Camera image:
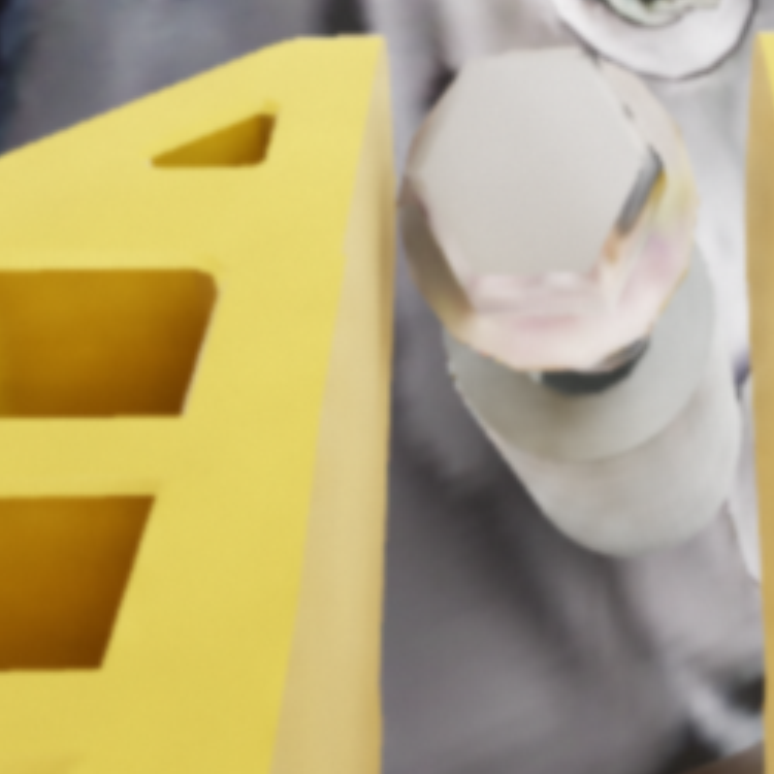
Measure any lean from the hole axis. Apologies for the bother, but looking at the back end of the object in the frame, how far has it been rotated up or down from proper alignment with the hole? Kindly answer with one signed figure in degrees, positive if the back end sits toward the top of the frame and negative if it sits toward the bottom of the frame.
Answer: -3°

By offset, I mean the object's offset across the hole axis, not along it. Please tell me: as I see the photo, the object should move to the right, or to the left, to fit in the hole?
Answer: To the left
